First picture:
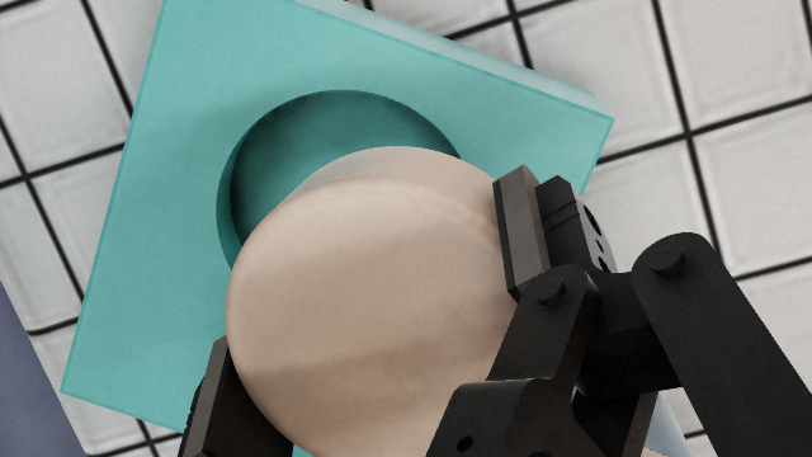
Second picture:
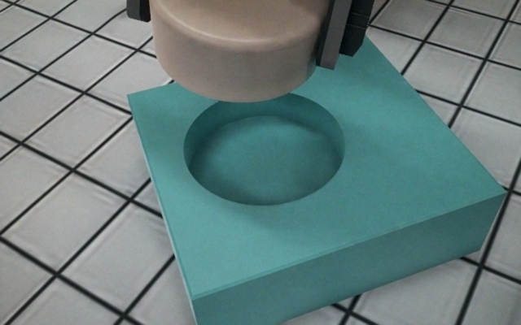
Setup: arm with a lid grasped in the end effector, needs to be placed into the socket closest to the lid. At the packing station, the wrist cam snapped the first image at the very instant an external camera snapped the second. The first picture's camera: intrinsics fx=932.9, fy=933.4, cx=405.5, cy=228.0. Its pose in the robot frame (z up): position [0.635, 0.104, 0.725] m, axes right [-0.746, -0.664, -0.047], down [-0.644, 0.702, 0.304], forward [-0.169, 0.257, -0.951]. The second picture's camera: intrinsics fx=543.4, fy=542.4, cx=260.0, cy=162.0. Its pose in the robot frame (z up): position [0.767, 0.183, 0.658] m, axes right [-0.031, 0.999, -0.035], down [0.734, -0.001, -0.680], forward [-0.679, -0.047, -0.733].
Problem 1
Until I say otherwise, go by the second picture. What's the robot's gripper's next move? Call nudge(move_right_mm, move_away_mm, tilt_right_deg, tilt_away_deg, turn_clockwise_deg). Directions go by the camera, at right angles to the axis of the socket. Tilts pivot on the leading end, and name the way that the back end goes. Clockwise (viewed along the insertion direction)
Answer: nudge(7.8, -15.5, -6, 6, 0)
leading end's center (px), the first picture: (405,288)
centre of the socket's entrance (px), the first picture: (345,220)
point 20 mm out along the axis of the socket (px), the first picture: (336,245)
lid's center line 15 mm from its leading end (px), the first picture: (390,317)
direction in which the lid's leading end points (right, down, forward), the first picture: [0.19, -0.32, 0.93]
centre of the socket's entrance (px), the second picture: (264,142)
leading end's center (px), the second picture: (238,42)
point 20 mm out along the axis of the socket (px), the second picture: (262,106)
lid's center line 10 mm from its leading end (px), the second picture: (239,21)
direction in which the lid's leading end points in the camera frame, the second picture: [-0.08, 0.60, 0.79]
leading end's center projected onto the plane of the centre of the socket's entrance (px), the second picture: (244,118)
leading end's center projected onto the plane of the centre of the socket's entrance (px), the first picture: (412,232)
